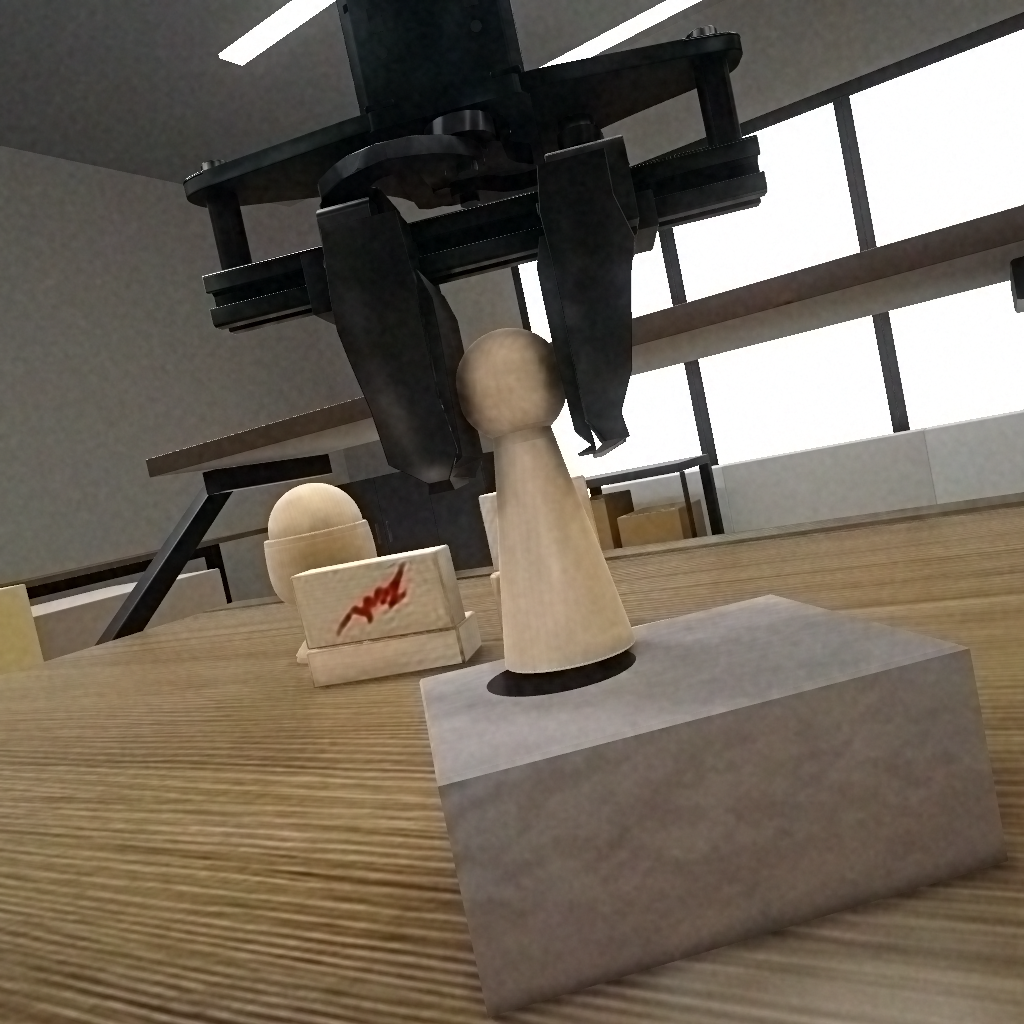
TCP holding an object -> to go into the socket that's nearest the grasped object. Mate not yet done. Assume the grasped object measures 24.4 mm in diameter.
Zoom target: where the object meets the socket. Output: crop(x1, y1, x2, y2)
crop(260, 220, 840, 800)
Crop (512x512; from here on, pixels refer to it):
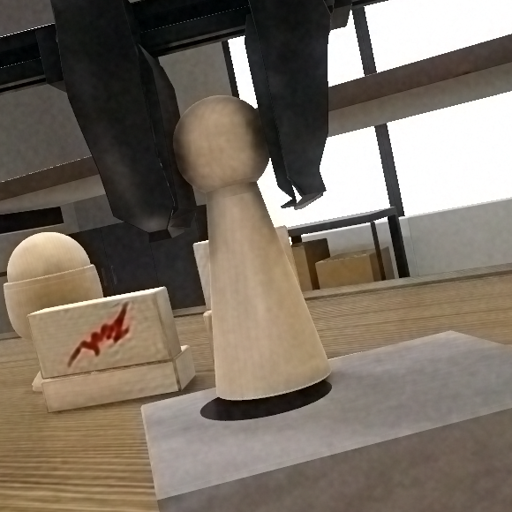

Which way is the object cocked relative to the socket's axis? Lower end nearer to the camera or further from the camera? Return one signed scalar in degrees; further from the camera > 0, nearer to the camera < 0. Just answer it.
-1

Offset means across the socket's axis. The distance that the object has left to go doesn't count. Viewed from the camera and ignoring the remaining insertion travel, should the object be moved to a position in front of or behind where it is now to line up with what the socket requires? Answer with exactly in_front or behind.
in_front

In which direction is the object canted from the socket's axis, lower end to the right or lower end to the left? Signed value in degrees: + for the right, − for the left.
1

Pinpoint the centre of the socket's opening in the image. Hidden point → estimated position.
(265, 398)

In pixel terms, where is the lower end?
(274, 382)

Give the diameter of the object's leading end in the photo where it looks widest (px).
118 px

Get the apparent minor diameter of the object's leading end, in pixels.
25 px

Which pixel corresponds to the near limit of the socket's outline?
(268, 416)

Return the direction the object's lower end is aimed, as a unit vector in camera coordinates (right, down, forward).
[0.22, 0.98, 0.04]

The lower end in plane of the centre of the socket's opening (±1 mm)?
yes

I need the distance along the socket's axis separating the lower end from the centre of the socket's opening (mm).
0.8 mm

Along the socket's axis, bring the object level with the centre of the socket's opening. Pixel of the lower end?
(274, 386)

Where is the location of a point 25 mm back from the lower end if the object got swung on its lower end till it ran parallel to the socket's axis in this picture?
(249, 264)
